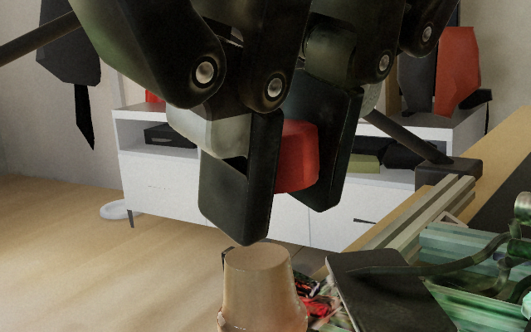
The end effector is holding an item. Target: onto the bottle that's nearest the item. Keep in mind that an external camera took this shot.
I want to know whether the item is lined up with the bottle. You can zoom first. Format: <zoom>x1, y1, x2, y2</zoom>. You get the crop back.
<zoom>190, 130, 380, 320</zoom>
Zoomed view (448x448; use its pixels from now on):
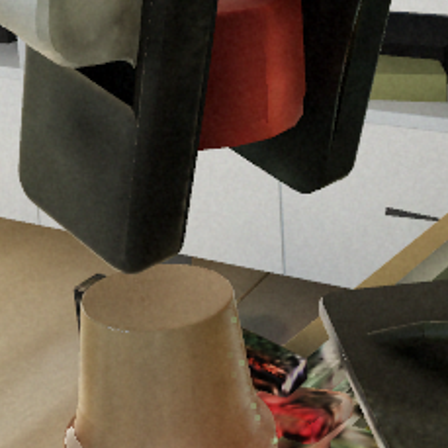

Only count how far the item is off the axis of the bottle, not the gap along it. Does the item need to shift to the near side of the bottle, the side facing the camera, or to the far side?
near

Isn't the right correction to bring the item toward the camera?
Yes

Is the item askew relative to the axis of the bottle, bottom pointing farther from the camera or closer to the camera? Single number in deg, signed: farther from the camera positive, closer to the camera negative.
0

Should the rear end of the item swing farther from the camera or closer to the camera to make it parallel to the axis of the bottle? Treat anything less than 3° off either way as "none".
none

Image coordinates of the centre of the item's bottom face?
(198, 116)

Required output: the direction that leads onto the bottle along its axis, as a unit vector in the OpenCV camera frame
[0.07, 0.96, 0.27]

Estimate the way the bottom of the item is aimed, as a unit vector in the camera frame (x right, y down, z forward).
[0.07, 0.96, 0.28]

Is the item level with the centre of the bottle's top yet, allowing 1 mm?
No

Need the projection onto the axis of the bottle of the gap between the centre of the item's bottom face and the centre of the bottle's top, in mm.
20.5 mm

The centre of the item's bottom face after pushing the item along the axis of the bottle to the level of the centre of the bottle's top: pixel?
(209, 277)

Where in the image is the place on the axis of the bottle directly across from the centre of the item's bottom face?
(143, 130)

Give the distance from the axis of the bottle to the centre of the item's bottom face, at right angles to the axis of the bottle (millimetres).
7.4 mm
